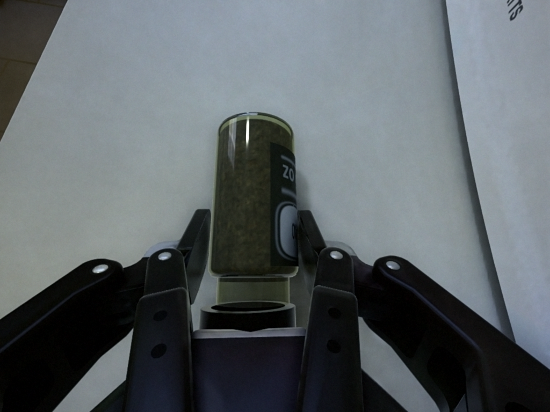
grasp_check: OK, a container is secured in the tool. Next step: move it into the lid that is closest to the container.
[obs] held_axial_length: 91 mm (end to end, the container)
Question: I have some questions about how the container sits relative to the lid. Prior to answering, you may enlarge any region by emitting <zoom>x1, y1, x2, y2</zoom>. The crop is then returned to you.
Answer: <zoom>120, 100, 400, 380</zoom>
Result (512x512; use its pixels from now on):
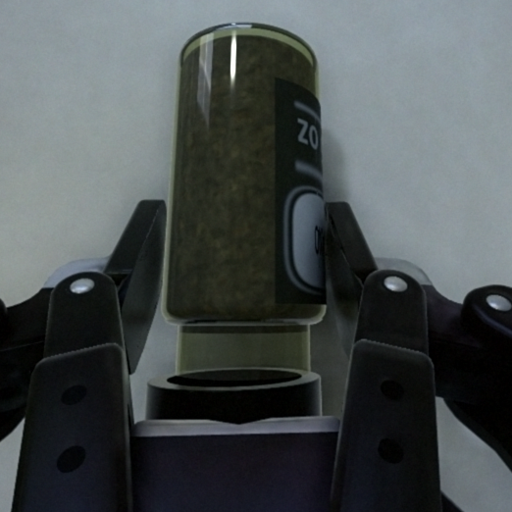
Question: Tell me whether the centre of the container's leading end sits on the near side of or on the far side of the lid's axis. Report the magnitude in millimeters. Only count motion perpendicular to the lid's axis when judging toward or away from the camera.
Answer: Near side, 1.7 mm
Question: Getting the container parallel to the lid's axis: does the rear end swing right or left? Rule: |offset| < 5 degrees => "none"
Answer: none
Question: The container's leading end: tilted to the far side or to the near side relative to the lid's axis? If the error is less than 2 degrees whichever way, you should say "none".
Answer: none
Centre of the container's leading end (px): [243, 371]
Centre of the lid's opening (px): [235, 376]
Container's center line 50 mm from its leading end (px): [246, 186]
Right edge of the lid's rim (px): [302, 374]
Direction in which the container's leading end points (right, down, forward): [0.01, 0.96, -0.26]
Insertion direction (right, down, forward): [0.02, 0.97, -0.26]
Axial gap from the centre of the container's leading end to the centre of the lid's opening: 1.5 mm
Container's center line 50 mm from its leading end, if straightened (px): [244, 186]
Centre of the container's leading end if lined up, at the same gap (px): [235, 370]
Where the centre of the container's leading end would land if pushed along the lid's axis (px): [243, 377]
